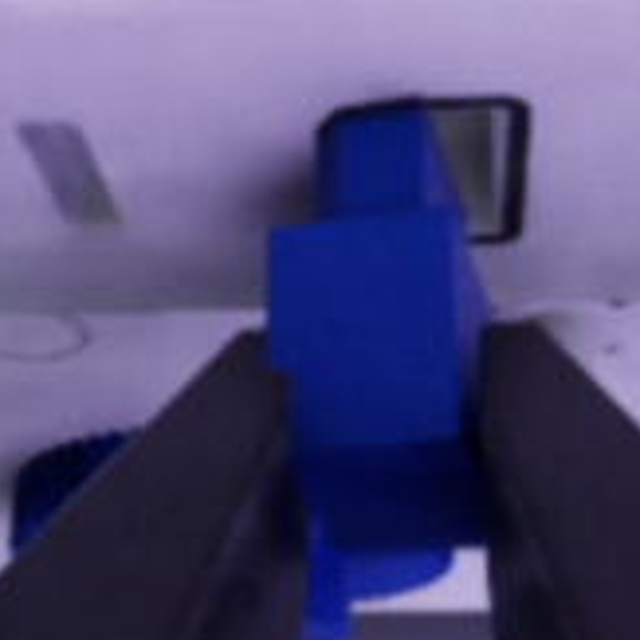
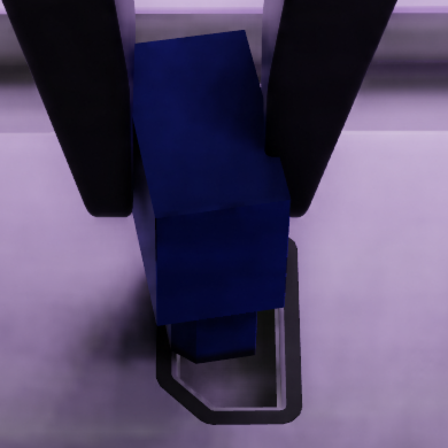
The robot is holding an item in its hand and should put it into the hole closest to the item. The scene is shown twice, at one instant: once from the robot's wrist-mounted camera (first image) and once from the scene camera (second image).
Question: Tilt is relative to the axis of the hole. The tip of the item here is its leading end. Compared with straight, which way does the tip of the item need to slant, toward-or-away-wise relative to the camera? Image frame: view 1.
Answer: Toward the camera
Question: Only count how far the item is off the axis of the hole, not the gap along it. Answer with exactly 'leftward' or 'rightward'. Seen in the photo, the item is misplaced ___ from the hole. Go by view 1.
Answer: leftward
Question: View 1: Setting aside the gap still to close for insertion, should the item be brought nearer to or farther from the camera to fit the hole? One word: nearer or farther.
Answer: farther
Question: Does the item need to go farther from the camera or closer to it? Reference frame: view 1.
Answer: Farther from the camera, by 3 mm.
